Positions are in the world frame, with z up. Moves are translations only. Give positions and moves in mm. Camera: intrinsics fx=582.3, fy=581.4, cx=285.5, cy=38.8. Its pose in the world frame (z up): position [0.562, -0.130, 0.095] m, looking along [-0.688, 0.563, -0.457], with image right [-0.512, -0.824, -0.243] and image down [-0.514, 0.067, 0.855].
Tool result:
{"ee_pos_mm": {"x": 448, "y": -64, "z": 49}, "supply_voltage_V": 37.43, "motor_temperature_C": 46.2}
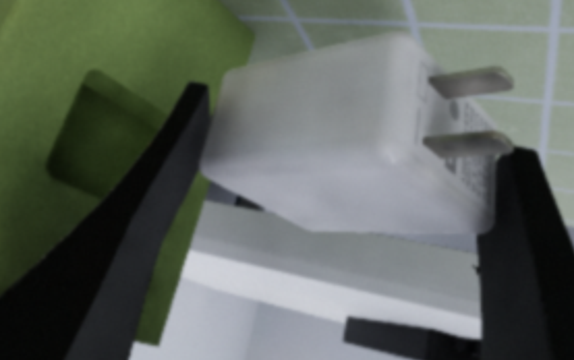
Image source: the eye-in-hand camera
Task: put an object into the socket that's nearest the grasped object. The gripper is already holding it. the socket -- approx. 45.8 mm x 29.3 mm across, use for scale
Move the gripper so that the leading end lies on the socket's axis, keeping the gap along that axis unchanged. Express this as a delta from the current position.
{"x": 12, "y": 0, "z": 6}
